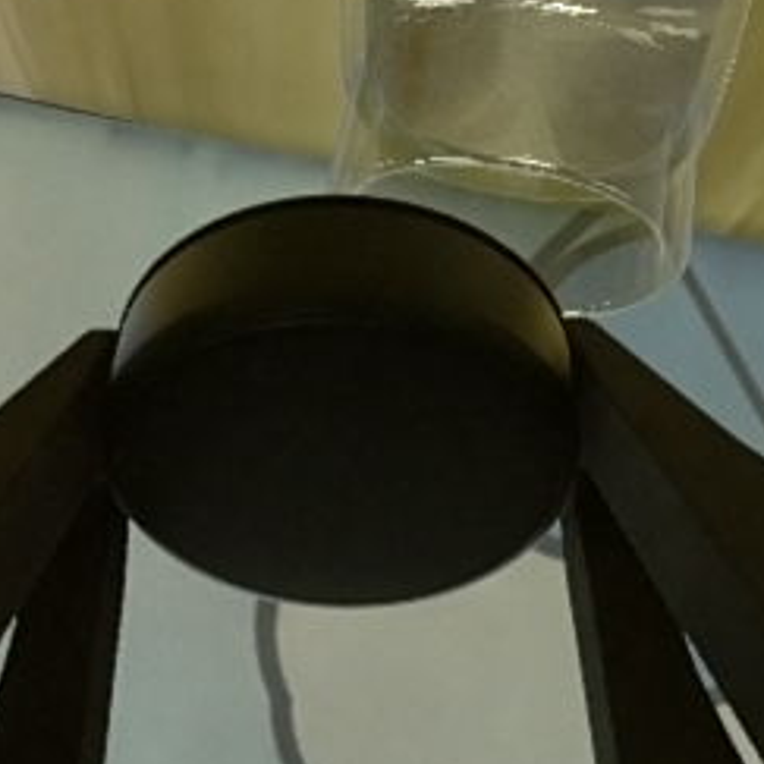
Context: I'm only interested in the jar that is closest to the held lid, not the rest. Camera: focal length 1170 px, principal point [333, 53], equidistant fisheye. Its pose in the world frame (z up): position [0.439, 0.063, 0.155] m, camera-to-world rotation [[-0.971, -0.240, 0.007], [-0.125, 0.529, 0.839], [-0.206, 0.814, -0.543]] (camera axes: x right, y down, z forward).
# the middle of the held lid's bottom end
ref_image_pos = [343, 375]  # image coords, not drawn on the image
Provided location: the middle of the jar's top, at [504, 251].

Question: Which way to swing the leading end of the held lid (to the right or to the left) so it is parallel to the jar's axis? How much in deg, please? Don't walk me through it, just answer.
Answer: Right, 8°
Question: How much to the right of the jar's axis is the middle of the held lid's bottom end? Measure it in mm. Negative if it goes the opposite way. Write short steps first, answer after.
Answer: Leading end at [343, 375], jar at [504, 251]
Gap along the axis ≈ 16.1 mm
Pushed straight on, it lands at [376, 227]
Its miss has a component of 130.6 px to the left
Scale that way ≈ 9.92 px/mm
Offset = 130.6 / 9.92 = 13.2 mm
Answer: -13.2
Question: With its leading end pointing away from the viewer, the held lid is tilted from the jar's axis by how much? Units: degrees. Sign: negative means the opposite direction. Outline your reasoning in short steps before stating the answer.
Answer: If it were straight, the held lid would be seen about 72° from end-on
It's seen about 45° from end-on
Its tail end leans 72 - 45 = 27° toward the viewer, so its leading end points away from the viewer
Answer: 27
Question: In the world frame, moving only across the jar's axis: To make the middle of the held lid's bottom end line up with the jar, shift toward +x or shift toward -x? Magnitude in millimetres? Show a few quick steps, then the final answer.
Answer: Move to the right ≈ 13.2 mm, along [-0.99, -0.13, 0.00]
Move away from the viewer ≈ 0.3 mm, along [-0.13, 0.99, 0.00]
x: 13.2 × -0.99 + 0.3 × -0.13 = -13.1 mm
Answer: -x, 13.1 mm
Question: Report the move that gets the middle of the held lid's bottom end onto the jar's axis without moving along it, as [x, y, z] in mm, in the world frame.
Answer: [-13.1, -1.4, 0.0]
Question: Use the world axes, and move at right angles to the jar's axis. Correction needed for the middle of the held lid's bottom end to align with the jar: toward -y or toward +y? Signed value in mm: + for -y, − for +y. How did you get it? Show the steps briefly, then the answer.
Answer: Move to the right ≈ 13.2 mm, along [-0.99, -0.13, 0.00]
Move away from the viewer ≈ 0.3 mm, along [-0.13, 0.99, 0.00]
y: 13.2 × -0.13 + 0.3 × 0.99 = -1.4 mm
Answer: 1.4
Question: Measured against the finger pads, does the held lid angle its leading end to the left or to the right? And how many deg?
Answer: Right, 3°
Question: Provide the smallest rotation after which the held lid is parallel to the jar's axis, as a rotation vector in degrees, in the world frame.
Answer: [-28, 5, 0]
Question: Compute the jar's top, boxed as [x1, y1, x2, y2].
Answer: [321, 157, 689, 323]
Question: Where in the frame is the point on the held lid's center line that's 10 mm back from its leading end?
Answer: [339, 453]
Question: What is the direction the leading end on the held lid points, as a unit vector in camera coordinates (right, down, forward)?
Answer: [0.04, -0.48, 0.87]
